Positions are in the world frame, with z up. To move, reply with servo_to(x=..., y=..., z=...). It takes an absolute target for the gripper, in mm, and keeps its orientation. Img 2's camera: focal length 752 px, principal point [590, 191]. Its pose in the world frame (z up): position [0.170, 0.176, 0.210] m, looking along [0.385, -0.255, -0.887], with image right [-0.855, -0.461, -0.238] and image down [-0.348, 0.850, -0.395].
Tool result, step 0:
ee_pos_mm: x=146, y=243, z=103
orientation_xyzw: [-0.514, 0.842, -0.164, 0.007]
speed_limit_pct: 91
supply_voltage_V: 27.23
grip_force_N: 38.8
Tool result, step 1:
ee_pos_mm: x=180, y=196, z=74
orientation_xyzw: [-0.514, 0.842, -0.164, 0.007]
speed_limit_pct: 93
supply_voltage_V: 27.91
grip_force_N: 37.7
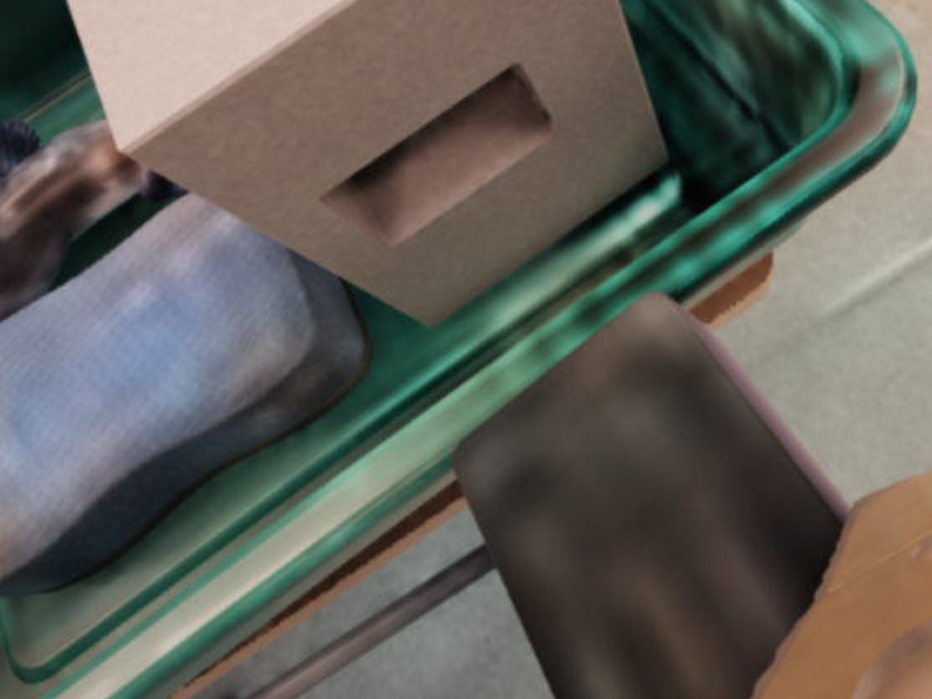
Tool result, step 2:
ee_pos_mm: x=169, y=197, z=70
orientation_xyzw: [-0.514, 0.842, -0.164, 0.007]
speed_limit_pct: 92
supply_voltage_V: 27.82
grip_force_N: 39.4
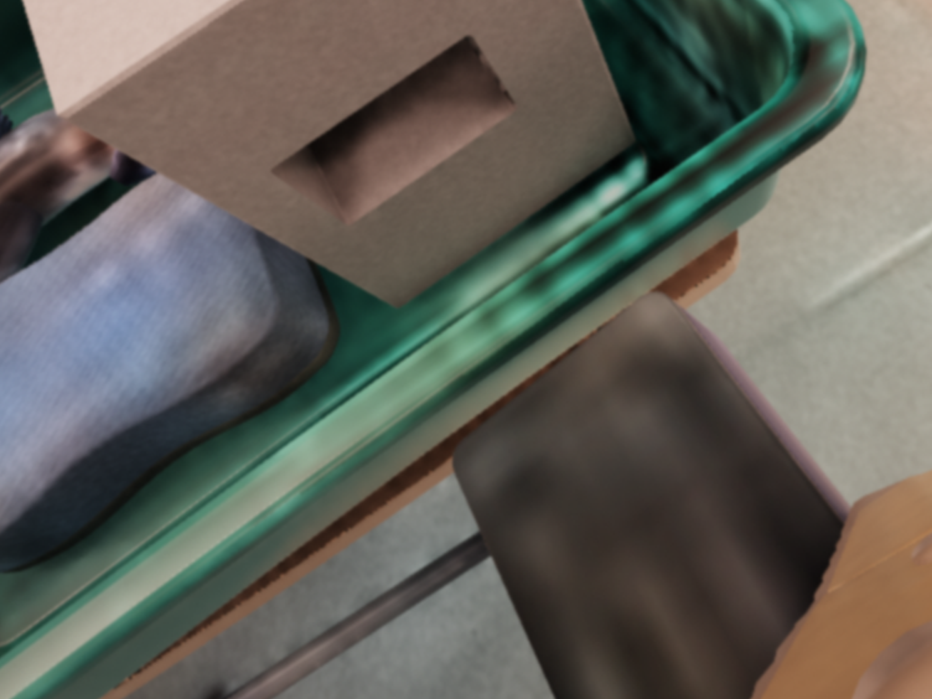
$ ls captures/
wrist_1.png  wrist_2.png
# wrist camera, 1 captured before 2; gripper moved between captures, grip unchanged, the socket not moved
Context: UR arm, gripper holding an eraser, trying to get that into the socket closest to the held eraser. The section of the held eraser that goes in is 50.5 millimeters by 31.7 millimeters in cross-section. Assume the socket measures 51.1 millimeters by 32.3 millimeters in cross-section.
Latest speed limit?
92%
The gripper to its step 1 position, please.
servo_to(x=180, y=196, z=74)
